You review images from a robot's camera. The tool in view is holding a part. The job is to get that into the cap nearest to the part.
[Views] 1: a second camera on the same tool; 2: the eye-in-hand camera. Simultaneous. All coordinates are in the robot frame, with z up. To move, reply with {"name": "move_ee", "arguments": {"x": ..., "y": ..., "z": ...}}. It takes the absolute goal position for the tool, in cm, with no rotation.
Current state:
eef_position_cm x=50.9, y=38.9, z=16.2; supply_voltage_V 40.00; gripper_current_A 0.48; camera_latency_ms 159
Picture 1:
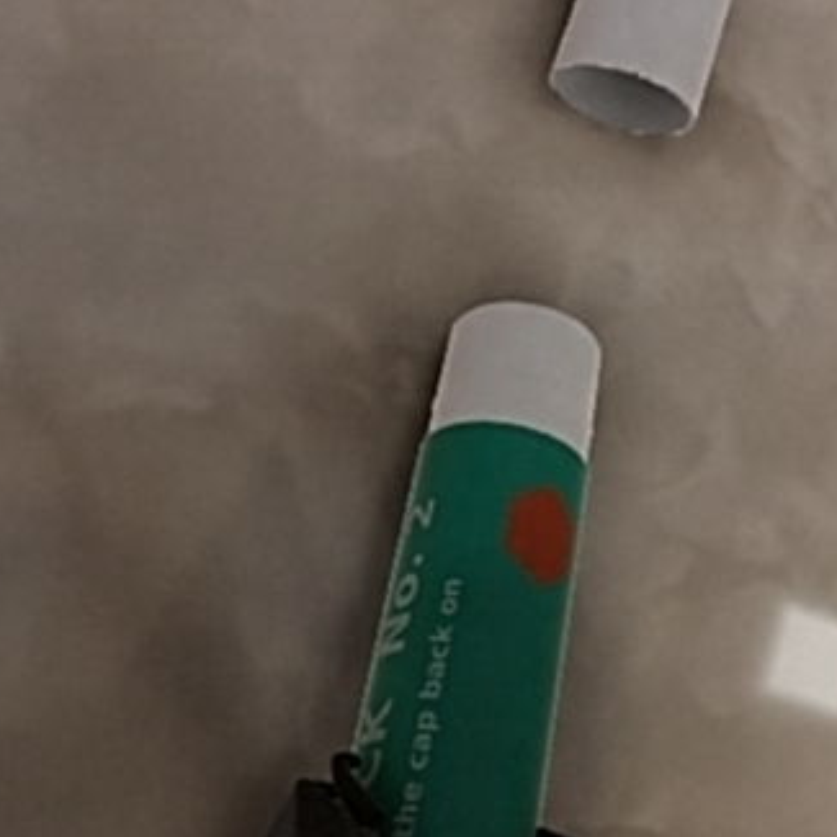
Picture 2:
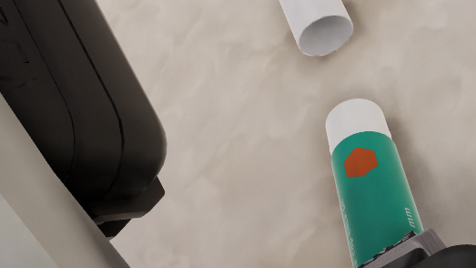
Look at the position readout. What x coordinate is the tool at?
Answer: 50.9

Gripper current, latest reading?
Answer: 0.48 A
